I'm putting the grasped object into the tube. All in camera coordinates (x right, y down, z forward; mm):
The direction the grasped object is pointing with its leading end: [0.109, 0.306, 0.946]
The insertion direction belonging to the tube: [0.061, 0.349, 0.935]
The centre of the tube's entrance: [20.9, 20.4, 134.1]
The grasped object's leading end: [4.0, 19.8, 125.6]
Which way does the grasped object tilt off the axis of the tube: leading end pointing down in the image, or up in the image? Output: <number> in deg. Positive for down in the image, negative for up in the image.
-2

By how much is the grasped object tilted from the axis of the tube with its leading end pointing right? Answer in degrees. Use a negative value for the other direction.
3

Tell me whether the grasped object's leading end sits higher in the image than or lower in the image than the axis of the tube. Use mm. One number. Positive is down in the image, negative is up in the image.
2

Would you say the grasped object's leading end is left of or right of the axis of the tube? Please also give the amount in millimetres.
16 mm left
